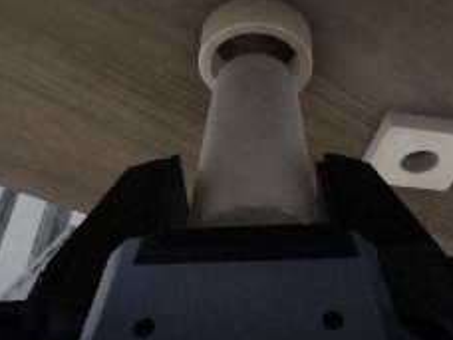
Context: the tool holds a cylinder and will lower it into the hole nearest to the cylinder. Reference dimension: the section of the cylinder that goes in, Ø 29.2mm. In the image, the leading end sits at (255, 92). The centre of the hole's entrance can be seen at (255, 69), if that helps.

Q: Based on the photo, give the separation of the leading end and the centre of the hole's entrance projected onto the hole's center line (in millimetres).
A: 9.0
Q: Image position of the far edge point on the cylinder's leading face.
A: (254, 129)
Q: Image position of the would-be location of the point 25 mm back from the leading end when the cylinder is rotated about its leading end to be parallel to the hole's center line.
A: (253, 148)
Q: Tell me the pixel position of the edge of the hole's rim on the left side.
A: (209, 67)
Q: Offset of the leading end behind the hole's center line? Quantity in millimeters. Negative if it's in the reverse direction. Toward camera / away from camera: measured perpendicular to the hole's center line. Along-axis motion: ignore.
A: 2.6
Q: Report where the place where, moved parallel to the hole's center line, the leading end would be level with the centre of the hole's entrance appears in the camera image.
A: (255, 74)
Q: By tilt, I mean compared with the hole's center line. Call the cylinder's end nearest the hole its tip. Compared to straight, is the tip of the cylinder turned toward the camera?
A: No
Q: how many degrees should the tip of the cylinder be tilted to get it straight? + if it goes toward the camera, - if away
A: +24°
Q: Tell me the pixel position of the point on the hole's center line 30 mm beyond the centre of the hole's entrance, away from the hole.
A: (253, 134)
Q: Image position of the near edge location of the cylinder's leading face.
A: (256, 52)
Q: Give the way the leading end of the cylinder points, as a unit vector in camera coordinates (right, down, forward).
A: [-0.04, -0.46, 0.89]
